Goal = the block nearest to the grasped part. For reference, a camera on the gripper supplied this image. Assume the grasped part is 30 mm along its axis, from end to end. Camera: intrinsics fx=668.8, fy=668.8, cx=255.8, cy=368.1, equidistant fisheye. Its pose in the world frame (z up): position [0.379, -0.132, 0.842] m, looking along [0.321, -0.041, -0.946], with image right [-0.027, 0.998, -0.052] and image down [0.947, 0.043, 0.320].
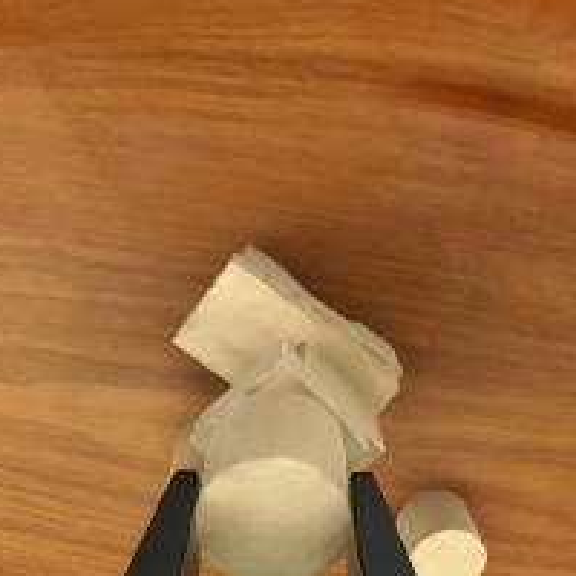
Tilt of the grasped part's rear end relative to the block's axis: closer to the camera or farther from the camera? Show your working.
If it were straight, the grasped part would be seen about 26° from end-on
It's seen about 28° from end-on
Its rear end leans 28 - 26 = 2° farther from the camera, so its leading end points closer to the camera
Answer: farther

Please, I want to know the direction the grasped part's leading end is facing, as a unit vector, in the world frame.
[-0.04, -0.01, -1.00]

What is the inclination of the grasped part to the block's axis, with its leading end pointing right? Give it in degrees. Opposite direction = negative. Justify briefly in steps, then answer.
Leading end at (277, 449)
30 mm back along its center line: (273, 527)
If it were straight, that would be at (273, 521)
The difference has a component of 1.0 px right
At about 5.54 px/mm, that's 1.0 / 5.54 = 0.2 mm
Its rear end leans asin(0.2 / 30) = 0° that way
Answer: 0

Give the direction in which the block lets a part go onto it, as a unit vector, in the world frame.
[0.00, 0.00, -1.00]

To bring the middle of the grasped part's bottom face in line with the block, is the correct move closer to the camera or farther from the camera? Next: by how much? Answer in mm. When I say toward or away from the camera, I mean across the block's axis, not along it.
0.5 mm farther

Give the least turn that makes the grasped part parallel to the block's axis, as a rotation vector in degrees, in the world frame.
[0, -3, 0]

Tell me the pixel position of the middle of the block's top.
(279, 447)

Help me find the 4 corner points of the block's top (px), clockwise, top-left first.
(187, 442), (282, 358), (371, 450), (276, 525)

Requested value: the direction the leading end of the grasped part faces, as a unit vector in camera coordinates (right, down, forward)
[0.05, -0.36, 0.93]

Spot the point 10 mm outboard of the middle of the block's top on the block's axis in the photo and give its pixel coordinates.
(278, 467)

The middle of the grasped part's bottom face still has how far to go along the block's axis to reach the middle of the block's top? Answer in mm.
2.4 mm

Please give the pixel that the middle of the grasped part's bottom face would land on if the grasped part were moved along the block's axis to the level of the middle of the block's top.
(277, 444)
